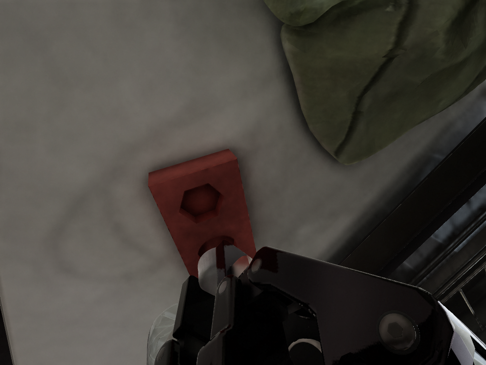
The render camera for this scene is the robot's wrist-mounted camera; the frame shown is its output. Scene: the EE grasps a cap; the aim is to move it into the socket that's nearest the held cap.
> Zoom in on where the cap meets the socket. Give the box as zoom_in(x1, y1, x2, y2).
zoom_in(160, 210, 260, 310)
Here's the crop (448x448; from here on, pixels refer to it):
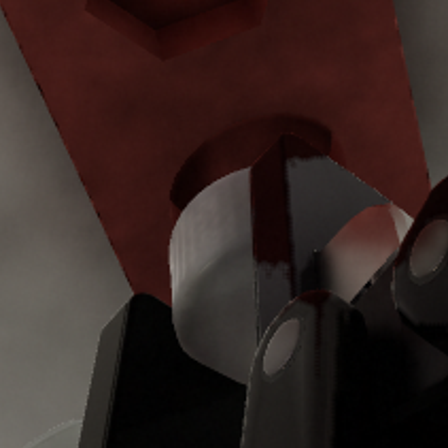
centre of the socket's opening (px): (260, 188)
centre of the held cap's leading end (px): (266, 244)
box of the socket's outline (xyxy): [168, 113, 346, 258]
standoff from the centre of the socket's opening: 15.5 mm
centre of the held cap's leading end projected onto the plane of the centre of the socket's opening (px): (241, 170)
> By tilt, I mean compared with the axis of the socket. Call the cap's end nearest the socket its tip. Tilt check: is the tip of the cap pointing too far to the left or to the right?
right
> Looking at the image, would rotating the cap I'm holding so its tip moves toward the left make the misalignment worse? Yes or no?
No
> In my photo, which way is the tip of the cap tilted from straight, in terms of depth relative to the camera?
Away from the camera
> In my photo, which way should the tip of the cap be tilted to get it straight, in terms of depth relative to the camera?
Toward the camera
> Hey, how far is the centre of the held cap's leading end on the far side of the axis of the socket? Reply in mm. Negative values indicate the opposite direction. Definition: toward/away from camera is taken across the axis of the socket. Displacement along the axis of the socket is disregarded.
-5.1
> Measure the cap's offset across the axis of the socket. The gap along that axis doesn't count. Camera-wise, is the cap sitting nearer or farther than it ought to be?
nearer
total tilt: 9.9 deg
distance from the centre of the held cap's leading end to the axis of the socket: 5.4 mm
